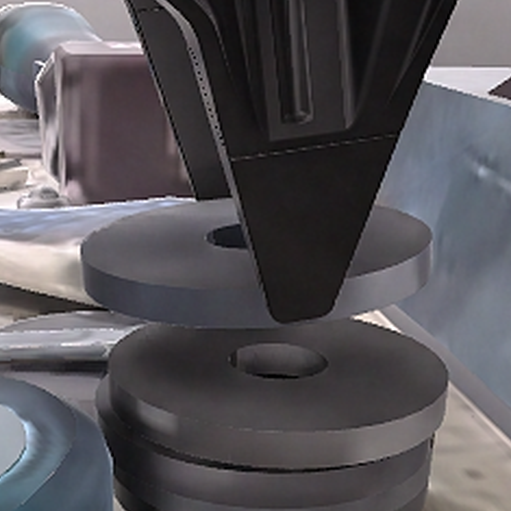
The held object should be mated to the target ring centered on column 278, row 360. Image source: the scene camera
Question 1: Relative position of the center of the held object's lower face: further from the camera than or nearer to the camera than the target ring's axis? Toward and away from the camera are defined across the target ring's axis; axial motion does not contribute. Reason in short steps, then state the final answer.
Leading end at x=257, y=269, target ring at x=278, y=360
Gap along the axis ≈ 19.4 mm
Pushed straight on, it lands at x=253, y=353
Its miss has a component of 5.4 px further from the camera
Scale that way ≈ 1.6 px/mm
Offset = 5.4 / 1.6 = 3.4 mm
=> further
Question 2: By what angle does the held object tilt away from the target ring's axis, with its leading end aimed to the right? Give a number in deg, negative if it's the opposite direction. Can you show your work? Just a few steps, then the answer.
Leading end at x=257, y=269
10 mm back along its center line: x=255, y=224
If it were straight, that would be at x=259, y=223
The difference has a component of 3.8 px to the left
At about 4.72 px/mm, that's 3.8 / 4.72 = 0.8 mm
Its top leans asin(0.8 / 10) = 5° that way, so its leading end points to the right
=> +5
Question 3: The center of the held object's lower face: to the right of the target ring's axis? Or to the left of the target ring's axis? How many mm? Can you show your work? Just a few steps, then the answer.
Leading end at x=257, y=269, target ring at x=278, y=360
Gap along the axis ≈ 19.4 mm
Pushed straight on, it lands at x=253, y=353
Its miss has a component of 25.3 px to the left
Scale that way ≈ 4.53 px/mm
Offset = 25.3 / 4.53 = 5.6 mm
=> left, 5.6 mm
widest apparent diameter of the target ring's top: 341 px
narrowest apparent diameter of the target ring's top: 123 px
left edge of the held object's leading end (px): x=86, y=274
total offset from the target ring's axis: 6.5 mm
